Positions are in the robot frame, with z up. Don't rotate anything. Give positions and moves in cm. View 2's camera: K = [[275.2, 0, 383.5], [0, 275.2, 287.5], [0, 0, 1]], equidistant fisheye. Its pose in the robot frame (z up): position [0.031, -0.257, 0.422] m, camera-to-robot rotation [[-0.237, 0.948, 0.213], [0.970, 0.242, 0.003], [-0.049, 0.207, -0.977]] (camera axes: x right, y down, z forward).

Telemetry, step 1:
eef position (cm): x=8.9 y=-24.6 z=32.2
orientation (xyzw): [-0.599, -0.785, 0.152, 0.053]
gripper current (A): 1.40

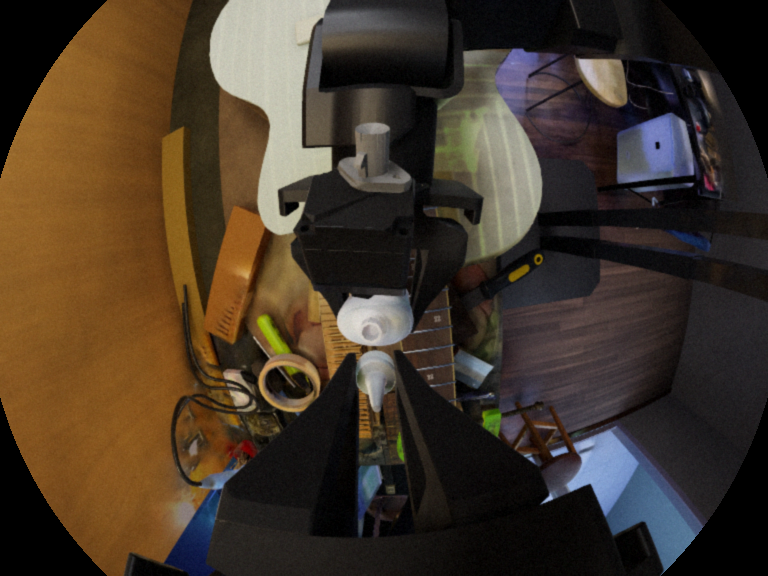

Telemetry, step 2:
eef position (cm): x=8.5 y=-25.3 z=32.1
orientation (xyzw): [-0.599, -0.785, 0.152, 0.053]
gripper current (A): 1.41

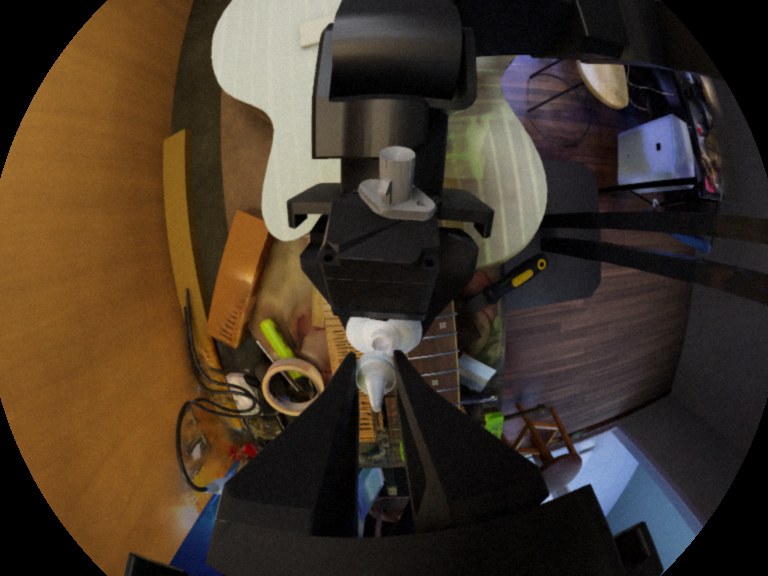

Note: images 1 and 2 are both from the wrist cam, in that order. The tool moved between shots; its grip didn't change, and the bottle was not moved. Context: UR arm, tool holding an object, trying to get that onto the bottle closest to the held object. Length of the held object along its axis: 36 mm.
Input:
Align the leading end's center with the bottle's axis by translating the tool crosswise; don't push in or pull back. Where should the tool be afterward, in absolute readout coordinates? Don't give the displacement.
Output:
x=8.7 y=-25.2 z=32.1

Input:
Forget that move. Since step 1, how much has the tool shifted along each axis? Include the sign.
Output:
x=-0.4 y=-0.7 z=-0.1

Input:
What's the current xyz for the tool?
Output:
x=8.5 y=-25.3 z=32.1
